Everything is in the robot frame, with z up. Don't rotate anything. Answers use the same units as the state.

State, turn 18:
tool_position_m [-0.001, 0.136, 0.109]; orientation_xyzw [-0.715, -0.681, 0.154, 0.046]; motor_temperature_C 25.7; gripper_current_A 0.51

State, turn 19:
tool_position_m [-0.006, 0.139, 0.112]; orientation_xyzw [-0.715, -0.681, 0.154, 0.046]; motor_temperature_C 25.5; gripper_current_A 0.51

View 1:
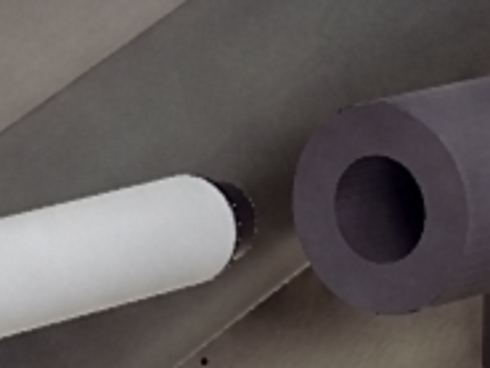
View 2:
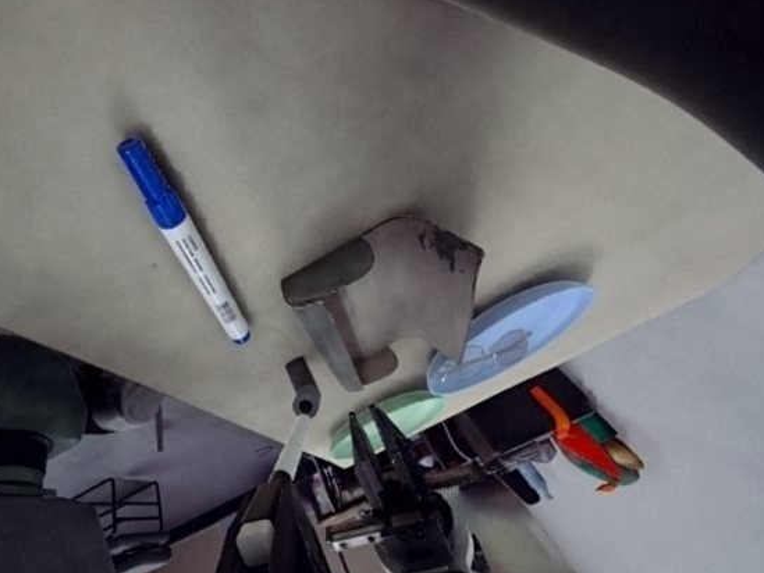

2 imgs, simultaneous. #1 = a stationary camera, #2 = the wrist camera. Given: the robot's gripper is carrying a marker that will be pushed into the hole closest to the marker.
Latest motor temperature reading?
25.5 C

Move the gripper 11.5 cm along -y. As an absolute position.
[-0.006, 0.024, 0.112]
